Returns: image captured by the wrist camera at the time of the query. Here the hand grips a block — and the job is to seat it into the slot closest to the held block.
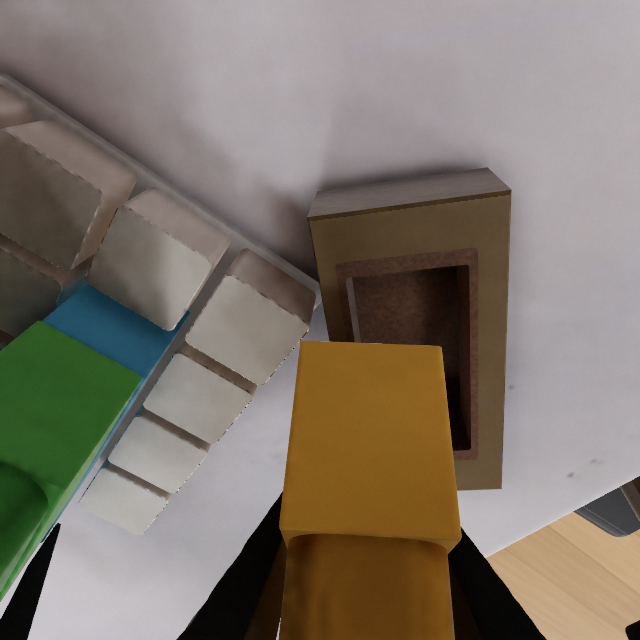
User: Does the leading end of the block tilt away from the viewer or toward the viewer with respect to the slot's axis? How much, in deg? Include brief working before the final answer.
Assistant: If it were straight, the block would be seen about 40° from end-on
It's seen about 63° from end-on
Its back end leans 63 - 40 = 23° away from the viewer, so its leading end points toward the viewer
Answer: 23 deg toward
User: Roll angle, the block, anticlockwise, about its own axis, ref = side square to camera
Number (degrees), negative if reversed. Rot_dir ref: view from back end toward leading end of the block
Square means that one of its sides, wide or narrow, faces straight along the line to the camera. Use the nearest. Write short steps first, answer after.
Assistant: Across its leading end, its midline runs from [307, 406] to [420, 412]
Square to the camera, that would run from [307, 408] to [421, 411]
So it's rolled about 2° clockwise
Answer: -2
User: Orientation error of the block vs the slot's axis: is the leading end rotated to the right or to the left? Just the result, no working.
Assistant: right
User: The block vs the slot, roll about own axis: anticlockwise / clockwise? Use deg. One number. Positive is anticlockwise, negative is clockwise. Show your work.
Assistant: Across its leading end, its midline runs from [307, 406] to [420, 412]
Matched to the slot, that would run from [308, 411] to [421, 407]
So it's rolled about 10° clockwise
Answer: -10
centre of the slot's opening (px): [414, 371]
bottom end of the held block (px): [363, 409]
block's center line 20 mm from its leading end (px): [362, 487]
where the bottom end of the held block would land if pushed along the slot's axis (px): [364, 371]
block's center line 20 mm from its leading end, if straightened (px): [362, 468]
